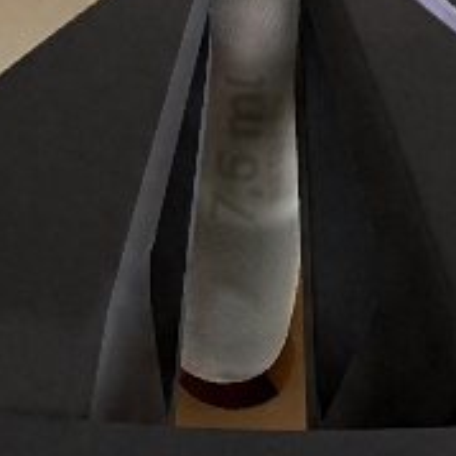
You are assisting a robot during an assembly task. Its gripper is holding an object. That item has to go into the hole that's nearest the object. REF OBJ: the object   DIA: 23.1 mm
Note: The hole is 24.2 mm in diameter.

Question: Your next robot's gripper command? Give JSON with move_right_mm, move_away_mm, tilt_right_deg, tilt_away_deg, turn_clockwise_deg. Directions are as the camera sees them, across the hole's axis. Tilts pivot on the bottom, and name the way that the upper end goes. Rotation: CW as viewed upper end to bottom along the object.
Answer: {"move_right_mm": 1.9, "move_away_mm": 0.6, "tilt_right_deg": 1, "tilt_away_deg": -8, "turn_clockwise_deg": 0}
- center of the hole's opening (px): (232, 353)
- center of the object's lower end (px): (223, 341)
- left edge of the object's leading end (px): (166, 335)
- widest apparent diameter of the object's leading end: 114 px
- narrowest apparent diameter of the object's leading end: 87 px
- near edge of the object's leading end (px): (218, 387)
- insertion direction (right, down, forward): [-0.09, 0.77, 0.64]
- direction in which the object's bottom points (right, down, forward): [-0.09, 0.85, 0.53]
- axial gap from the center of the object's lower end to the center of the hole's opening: 5 mm
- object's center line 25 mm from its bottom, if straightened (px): (231, 265)
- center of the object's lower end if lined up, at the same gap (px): (234, 340)
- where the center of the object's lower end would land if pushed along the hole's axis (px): (222, 354)
